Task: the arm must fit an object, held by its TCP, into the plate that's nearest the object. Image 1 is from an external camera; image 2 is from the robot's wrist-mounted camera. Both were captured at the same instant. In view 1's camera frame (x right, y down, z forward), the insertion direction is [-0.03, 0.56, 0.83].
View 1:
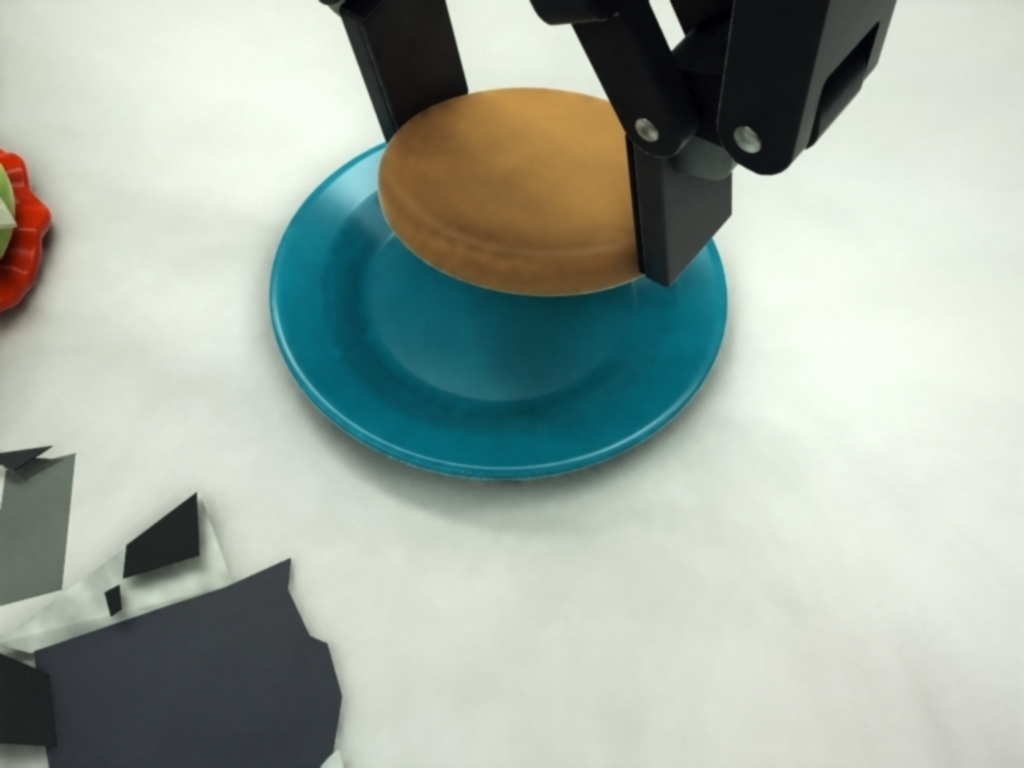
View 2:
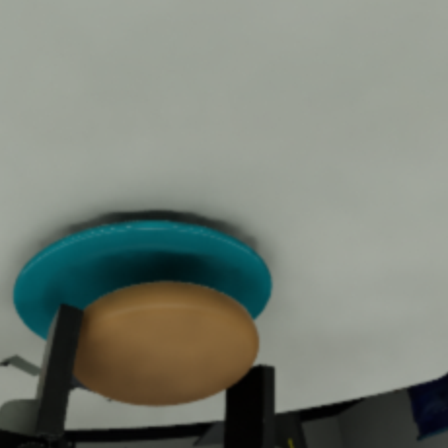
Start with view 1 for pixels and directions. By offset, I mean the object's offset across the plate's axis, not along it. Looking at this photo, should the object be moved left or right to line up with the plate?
It should be moved left.
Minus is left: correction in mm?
-7.3 mm
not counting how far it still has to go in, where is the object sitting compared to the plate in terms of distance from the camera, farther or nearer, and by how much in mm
farther, 5.9 mm
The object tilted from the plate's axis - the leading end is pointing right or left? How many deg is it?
Left, 1 degree
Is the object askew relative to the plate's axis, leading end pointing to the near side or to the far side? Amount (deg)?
Near side, 12 degrees
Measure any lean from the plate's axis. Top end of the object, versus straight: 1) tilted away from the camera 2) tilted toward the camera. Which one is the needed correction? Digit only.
2
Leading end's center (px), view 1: (536,203)
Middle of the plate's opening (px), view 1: (498,274)
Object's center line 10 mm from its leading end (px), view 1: (539,162)
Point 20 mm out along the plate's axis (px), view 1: (500,212)
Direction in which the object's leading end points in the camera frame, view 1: [-0.05, 0.71, 0.70]
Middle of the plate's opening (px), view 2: (143,311)
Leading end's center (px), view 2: (162,342)
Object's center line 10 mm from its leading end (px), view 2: (163,366)
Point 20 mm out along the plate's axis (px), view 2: (146,359)
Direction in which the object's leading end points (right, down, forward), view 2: [-0.10, -0.68, 0.72]
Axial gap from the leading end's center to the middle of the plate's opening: 16.9 mm
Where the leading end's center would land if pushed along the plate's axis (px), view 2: (158,301)
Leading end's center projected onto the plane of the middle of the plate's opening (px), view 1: (532,256)
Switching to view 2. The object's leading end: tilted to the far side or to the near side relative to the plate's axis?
Far side
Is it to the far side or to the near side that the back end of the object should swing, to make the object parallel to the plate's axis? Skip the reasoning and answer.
Far side
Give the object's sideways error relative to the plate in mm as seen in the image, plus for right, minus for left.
+6.0 mm
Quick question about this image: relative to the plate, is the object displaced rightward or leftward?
It's displaced rightward.
